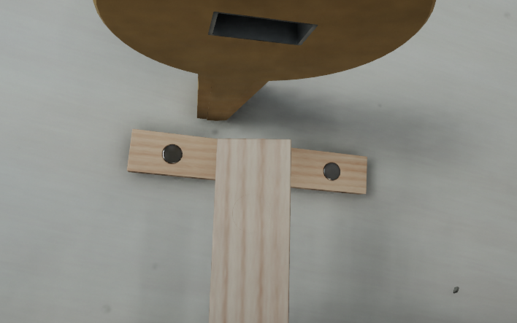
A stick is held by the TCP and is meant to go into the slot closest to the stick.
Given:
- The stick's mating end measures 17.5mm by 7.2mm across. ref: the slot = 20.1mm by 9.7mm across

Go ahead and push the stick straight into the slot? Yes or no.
No. Twist the stick 18° clockwise, as seen from its rear end. Move the stick 13.4 mm toward the camera. Then guide it straight in.

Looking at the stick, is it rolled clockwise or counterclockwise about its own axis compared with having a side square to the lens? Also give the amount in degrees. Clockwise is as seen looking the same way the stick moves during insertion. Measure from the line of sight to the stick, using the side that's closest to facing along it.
Counterclockwise, 5°

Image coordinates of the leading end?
(255, 141)

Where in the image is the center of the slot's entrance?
(261, 30)

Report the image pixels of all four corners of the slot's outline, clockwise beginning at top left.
(218, 13), (313, 25), (297, 44), (212, 34)

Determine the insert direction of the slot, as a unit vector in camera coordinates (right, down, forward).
[0.02, -0.99, 0.15]

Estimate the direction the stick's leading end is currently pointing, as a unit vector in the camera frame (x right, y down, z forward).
[0.04, -0.99, 0.16]

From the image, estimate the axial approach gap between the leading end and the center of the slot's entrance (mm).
22.2 mm

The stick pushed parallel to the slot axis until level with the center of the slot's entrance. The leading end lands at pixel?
(257, 54)
